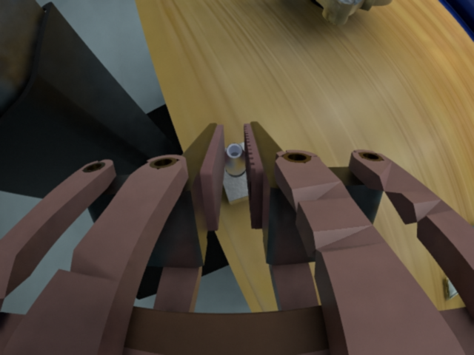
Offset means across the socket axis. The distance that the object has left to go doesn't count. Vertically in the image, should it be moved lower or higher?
Higher
